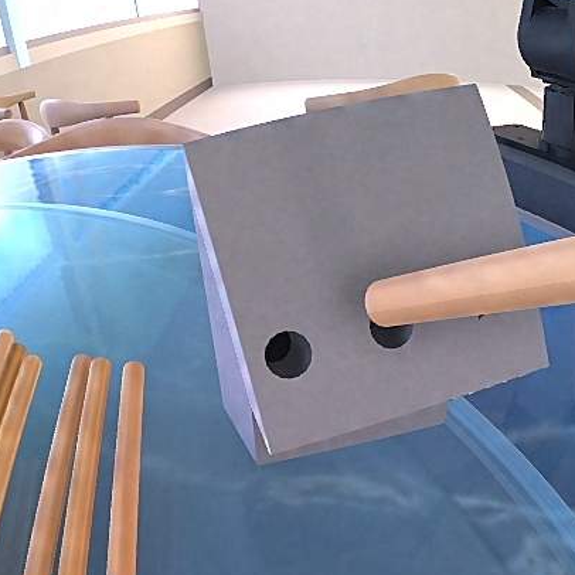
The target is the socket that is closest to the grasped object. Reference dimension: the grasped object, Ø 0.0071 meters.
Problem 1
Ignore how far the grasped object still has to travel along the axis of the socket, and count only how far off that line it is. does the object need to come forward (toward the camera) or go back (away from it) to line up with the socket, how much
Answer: back, 5.1 mm
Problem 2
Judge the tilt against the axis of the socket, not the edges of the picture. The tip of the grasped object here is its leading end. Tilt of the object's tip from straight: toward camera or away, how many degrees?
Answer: Toward, 20°
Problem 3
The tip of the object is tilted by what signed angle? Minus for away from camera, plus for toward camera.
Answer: +20°
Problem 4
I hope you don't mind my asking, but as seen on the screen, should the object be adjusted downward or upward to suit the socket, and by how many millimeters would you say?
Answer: Downward, 3.3 mm
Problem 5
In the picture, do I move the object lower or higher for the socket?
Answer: Move it lower in the picture.
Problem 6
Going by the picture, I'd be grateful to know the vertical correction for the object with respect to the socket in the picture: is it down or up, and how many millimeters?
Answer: Down, 3.3 mm
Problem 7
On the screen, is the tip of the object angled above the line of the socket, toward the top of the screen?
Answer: No
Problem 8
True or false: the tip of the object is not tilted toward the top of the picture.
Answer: True
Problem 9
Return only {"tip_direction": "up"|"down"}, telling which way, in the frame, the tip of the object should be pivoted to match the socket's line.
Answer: {"tip_direction": "up"}
